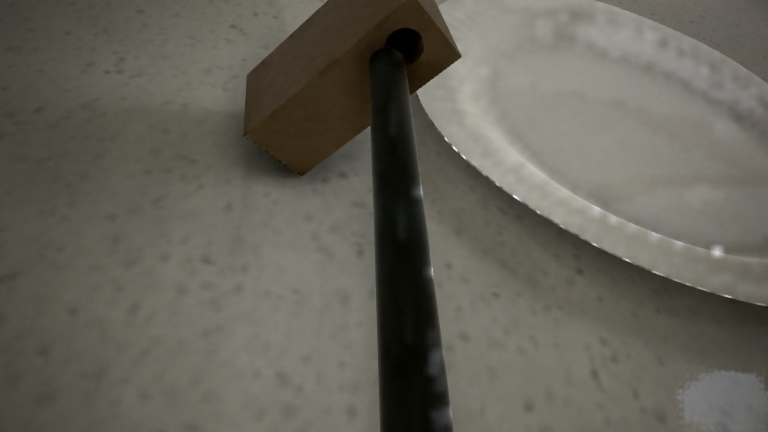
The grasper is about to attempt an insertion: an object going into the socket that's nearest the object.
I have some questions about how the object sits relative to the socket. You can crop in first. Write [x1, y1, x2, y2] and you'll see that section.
[320, 0, 460, 140]
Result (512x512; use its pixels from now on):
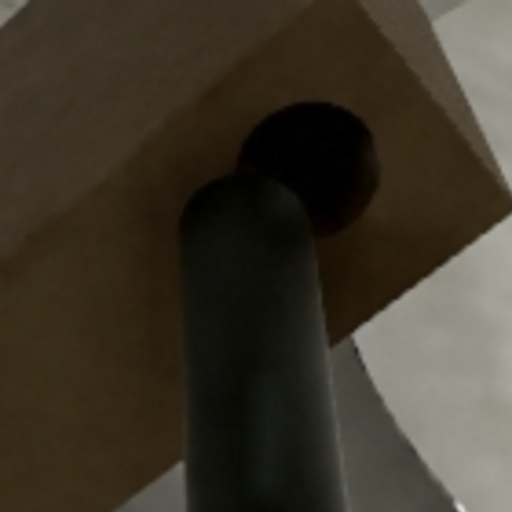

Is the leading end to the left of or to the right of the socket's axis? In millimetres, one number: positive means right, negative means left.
-5.8

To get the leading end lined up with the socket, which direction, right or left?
right

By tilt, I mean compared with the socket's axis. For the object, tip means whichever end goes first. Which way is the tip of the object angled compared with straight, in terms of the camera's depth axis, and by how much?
Away from the camera, 5°

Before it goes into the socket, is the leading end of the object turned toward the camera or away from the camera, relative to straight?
away

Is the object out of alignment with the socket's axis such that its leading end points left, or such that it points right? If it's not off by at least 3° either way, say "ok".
right

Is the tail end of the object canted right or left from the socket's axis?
left

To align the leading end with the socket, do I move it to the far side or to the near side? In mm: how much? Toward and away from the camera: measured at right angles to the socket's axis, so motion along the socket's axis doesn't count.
1.2 mm to the near side

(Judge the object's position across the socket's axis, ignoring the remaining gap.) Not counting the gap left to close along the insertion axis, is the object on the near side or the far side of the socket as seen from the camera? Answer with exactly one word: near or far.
far

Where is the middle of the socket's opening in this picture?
(308, 173)

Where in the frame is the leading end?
(244, 234)

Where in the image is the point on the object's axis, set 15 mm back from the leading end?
(252, 346)

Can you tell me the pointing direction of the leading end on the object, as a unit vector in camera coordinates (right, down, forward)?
[-0.03, -0.72, 0.69]

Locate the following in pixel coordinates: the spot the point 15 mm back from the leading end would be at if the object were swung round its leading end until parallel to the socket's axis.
(279, 353)

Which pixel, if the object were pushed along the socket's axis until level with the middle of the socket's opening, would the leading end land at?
(238, 213)

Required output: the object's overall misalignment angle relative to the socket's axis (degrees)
7
